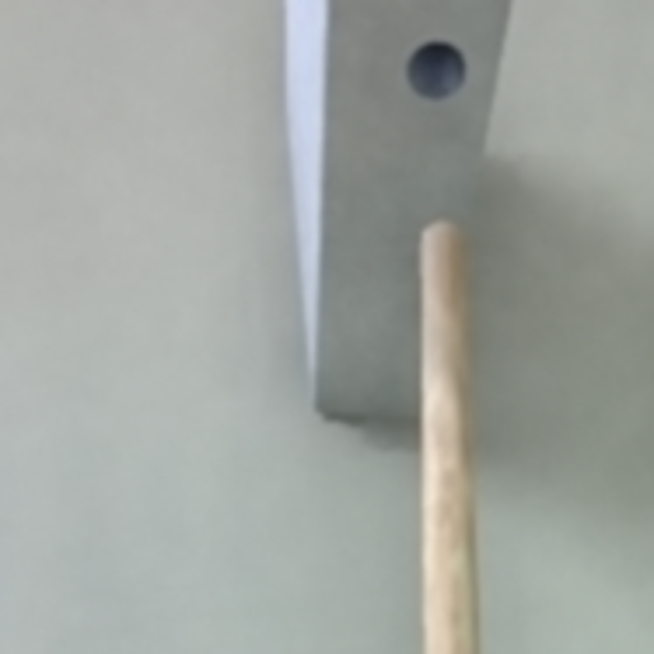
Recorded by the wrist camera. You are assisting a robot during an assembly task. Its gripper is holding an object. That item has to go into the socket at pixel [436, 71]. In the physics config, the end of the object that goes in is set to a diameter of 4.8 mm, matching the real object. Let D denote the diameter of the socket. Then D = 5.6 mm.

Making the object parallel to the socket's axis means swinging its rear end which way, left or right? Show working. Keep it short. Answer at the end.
Leading end at (443, 237)
30 mm back along its center line: (450, 533)
If it were straight, that would be at (469, 530)
The difference has a component of 19.1 px left
At about 9.95 px/mm, that's 19.1 / 9.95 = 1.9 mm
Its rear end leans asin(1.9 / 30) = 4° that way, so its leading end points right
=> Right
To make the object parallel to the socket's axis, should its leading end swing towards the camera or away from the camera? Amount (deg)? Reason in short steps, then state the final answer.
Leading end at (443, 237)
30 mm back along its center line: (450, 533)
If it were straight, that would be at (469, 530)
The difference has a component of 2.4 px away from the camera
At about 5.56 px/mm, that's 2.4 / 5.56 = 0.4 mm
Its rear end leans asin(0.4 / 30) = 1° that way, so its leading end points towards the camera
=> Away, 1 degree
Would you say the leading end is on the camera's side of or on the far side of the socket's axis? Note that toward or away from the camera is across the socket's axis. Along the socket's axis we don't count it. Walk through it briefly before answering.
Leading end at (443, 237), socket at (436, 71)
Gap along the axis ≈ 8.2 mm
Pushed straight in, it lands at (436, 157)
Its miss has a component of 85.9 px away from the camera
Scale that way ≈ 9.69 px/mm
Offset = 85.9 / 9.69 = 8.9 mm
=> Far side
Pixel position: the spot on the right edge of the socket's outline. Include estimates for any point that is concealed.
(466, 67)
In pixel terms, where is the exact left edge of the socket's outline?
(406, 74)
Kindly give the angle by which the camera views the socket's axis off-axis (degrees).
45 degrees
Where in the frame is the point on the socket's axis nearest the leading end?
(444, 157)
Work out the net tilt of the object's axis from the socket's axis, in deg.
4 degrees
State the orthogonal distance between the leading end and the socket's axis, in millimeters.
8.9 mm
